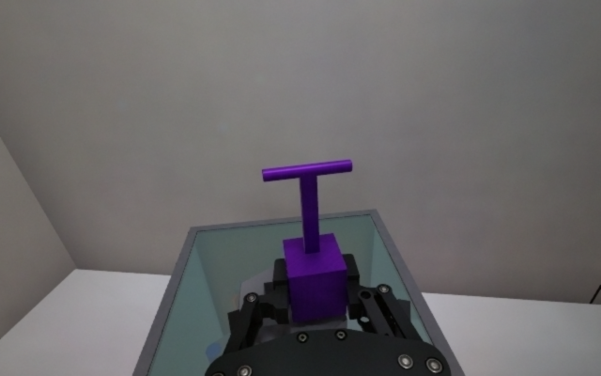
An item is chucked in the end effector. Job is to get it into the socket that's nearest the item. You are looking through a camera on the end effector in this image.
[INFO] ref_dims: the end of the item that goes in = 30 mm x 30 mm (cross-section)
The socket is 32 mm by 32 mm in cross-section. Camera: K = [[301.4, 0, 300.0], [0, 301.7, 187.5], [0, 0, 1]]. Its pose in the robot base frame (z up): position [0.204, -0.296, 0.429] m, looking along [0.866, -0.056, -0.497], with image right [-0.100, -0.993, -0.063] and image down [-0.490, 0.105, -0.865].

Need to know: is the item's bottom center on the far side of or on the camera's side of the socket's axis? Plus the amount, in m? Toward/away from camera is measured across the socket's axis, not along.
Camera's side, 0.0040 m
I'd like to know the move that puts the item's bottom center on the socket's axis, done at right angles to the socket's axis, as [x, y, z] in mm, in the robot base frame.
[4.5, 15.2, 0.0]
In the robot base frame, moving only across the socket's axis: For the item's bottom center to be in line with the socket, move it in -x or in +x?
+x
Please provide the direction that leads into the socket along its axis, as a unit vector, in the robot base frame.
[0.00, 0.00, -1.00]
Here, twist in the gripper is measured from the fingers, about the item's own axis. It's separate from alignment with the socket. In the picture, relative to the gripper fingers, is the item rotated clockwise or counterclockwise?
It's rotated counterclockwise.
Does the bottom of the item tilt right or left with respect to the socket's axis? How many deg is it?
0°
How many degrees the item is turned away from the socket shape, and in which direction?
2° counterclockwise
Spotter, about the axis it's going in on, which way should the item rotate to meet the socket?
Clockwise
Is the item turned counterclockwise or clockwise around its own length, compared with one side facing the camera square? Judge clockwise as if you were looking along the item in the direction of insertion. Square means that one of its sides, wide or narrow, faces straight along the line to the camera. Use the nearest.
Counterclockwise
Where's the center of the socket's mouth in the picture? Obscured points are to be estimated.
x=289, y=299
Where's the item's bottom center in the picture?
x=315, y=297
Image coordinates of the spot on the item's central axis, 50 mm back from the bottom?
x=311, y=229
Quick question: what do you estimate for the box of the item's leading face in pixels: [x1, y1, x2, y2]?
[287, 275, 346, 323]
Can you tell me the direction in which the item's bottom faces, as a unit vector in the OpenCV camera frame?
[0.06, 0.87, 0.49]
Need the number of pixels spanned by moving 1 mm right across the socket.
1.6
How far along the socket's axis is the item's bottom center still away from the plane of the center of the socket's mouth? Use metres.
0.0046 m
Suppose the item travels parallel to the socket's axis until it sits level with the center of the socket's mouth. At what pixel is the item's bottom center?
x=315, y=302
